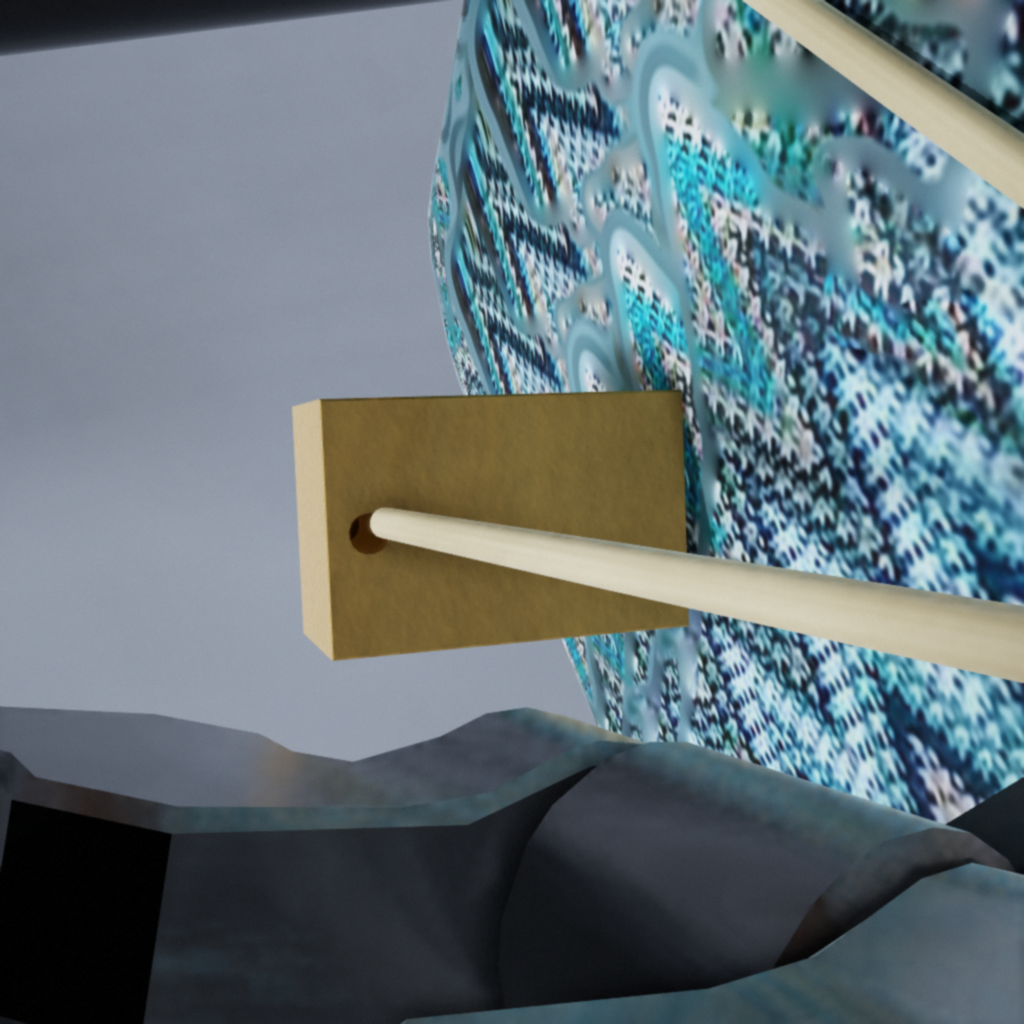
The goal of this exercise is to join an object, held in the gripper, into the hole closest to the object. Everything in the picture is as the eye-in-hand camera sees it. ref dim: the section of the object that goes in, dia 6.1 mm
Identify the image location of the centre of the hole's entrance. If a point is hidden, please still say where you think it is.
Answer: (369, 533)
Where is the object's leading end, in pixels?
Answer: (382, 522)
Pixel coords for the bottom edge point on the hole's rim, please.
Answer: (369, 554)
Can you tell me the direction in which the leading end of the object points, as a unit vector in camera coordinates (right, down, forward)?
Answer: [-0.50, -0.07, 0.86]
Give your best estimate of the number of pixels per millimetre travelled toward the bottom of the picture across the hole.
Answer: 4.9
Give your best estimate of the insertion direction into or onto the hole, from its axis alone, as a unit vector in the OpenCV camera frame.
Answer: [-0.32, -0.05, 0.95]
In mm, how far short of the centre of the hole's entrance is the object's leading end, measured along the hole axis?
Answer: Hard to tell from nearly end-on: about 0 to 19 mm. A side view would help.
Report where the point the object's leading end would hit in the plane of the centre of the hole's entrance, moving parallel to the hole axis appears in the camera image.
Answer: (372, 519)
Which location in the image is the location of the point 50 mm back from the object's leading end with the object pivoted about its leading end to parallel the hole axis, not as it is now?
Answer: (451, 539)
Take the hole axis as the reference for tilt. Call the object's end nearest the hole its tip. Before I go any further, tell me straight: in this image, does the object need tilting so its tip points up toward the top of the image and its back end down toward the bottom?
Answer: No
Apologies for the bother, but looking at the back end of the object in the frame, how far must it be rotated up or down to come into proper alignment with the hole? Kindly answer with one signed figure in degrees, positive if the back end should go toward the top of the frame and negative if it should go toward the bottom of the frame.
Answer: +2°
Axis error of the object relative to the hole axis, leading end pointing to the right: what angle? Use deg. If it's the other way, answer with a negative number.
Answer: -11
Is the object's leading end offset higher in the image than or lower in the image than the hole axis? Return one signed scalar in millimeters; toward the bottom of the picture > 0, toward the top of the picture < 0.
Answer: -2.8
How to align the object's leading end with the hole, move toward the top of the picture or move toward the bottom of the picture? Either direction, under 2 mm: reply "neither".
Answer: down
